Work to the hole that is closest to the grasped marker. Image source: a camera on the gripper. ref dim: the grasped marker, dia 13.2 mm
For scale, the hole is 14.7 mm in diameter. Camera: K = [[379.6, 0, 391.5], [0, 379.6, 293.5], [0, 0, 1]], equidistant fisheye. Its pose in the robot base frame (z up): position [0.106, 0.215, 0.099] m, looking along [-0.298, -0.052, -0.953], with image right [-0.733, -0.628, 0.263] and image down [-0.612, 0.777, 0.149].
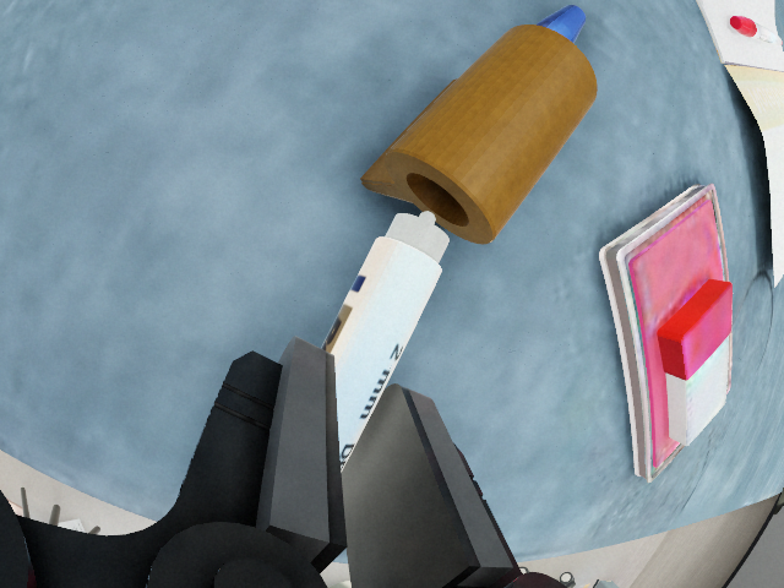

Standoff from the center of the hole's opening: 2.6 mm
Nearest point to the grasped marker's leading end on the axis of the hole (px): [428, 210]
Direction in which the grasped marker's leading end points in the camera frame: [0.44, -0.89, 0.10]
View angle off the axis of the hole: 72°
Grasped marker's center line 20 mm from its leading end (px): [382, 309]

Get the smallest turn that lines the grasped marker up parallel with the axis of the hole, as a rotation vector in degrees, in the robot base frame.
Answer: [-6, 0, -11]

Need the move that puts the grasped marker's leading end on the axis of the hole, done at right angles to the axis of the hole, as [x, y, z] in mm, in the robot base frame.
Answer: [0.5, 0.0, -0.1]

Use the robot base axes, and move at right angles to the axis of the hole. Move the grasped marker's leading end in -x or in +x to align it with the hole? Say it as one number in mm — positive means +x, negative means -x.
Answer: 0.5

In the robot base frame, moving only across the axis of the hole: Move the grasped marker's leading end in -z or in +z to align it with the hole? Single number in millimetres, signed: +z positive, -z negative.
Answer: -0.1
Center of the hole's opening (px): [436, 200]
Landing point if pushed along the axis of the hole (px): [439, 202]

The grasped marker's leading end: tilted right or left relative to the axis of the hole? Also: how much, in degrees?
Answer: 12° left

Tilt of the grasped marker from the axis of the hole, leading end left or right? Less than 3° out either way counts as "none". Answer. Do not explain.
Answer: Left
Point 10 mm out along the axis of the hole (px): [403, 240]

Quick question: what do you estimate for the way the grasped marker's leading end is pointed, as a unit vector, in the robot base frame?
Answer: [0.19, -0.98, -0.11]

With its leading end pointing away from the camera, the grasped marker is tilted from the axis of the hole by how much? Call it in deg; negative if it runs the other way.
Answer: 4

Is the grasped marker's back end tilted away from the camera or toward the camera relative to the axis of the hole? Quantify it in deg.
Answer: 4° toward
